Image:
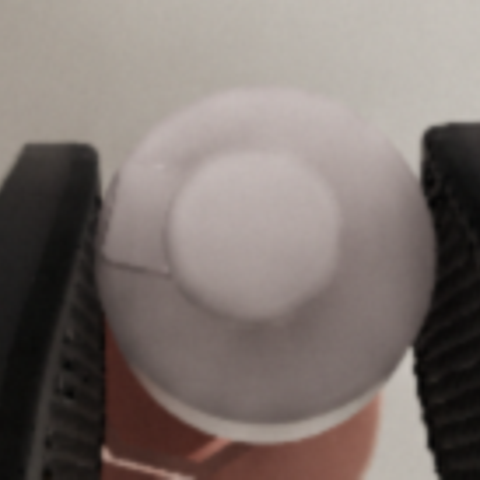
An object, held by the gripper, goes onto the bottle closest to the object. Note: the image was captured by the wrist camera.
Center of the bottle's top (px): (186, 353)
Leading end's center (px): (262, 284)
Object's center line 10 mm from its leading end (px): (264, 257)
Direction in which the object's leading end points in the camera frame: [0.00, 0.39, 0.92]
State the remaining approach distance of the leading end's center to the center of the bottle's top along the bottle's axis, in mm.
Can't tell exactly when looking along the axis: about 2 to 16 mm. A side view would settle it.
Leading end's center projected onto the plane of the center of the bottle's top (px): (249, 292)
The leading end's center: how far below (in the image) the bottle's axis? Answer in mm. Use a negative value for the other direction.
-5.2
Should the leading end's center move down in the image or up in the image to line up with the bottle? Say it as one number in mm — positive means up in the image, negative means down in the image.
-5.2
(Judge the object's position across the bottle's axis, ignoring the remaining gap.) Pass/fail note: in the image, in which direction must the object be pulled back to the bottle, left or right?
Left
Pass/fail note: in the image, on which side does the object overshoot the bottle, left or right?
Right
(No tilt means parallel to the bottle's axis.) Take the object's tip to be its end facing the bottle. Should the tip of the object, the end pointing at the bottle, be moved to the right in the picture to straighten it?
No
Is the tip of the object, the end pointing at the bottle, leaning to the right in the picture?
Yes
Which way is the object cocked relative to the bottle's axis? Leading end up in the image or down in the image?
Down
